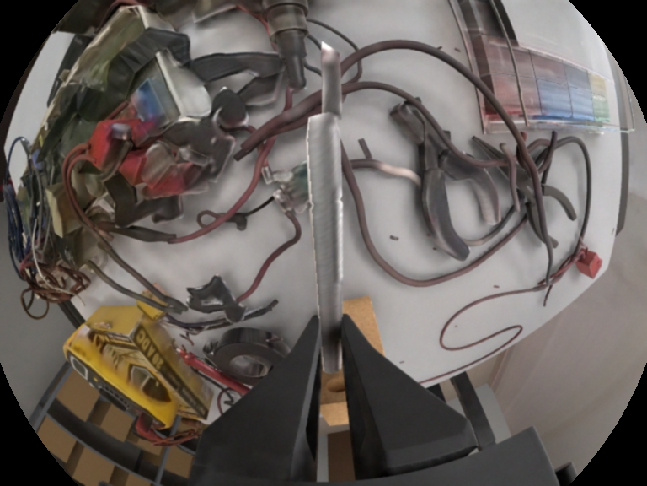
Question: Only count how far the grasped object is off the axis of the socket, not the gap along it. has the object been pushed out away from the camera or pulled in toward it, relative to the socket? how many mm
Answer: pushed out away from the camera, 9.5 mm
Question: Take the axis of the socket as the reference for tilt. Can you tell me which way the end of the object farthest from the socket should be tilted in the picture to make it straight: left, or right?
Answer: Left
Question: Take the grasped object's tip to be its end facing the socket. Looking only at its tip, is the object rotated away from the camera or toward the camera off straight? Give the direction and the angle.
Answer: Away from the camera, 8°
